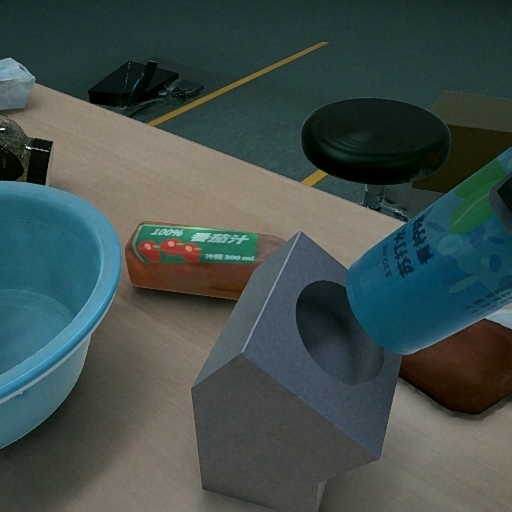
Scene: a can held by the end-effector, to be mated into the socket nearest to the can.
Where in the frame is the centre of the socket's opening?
(341, 330)
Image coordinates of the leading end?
(386, 304)
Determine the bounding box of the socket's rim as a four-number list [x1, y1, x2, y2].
[295, 280, 384, 385]
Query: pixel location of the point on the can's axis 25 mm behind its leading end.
(425, 280)
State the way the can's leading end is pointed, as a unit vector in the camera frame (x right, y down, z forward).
[-0.55, 0.48, 0.68]
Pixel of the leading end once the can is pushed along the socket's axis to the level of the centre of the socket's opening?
(352, 326)
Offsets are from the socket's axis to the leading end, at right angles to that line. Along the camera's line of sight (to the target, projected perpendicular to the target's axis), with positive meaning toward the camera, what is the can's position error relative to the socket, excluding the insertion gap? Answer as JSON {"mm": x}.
{"mm": -9}
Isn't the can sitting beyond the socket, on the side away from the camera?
Yes
